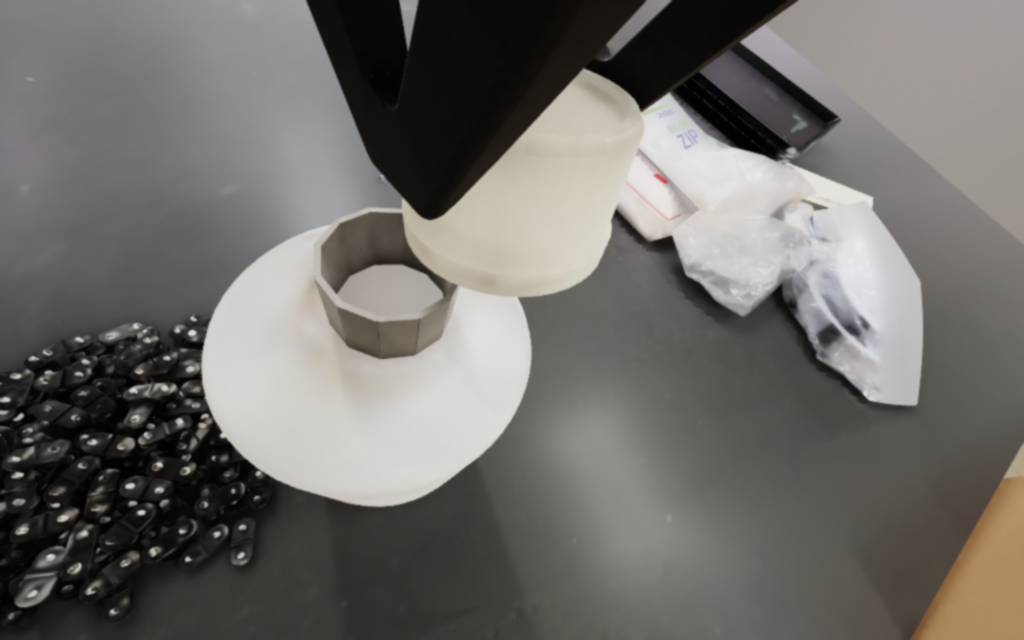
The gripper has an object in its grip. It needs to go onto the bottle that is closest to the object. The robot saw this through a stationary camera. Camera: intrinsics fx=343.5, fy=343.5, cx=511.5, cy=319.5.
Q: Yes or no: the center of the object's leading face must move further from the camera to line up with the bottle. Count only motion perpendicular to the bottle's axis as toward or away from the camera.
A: no

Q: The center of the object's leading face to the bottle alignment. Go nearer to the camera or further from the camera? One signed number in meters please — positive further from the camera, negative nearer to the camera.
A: -0.002

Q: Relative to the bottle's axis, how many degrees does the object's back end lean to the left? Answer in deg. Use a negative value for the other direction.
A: +9

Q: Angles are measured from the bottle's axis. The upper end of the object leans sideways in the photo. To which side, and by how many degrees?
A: Left, 9°

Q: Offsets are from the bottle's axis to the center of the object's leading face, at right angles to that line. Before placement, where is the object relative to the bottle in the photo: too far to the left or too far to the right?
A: It's too far to the right.

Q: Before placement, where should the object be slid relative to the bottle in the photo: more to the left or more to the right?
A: It should be slid more to the left.

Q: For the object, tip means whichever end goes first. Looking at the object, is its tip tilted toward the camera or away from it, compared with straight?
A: toward

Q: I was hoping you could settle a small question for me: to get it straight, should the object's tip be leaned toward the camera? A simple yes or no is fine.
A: No

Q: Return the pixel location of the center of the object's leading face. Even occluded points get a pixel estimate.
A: (506, 229)

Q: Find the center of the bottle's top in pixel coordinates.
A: (392, 259)

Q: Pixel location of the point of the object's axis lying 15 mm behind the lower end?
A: (518, 158)

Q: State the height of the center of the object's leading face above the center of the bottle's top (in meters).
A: 0.016 m

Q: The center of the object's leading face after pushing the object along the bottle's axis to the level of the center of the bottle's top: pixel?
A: (489, 274)
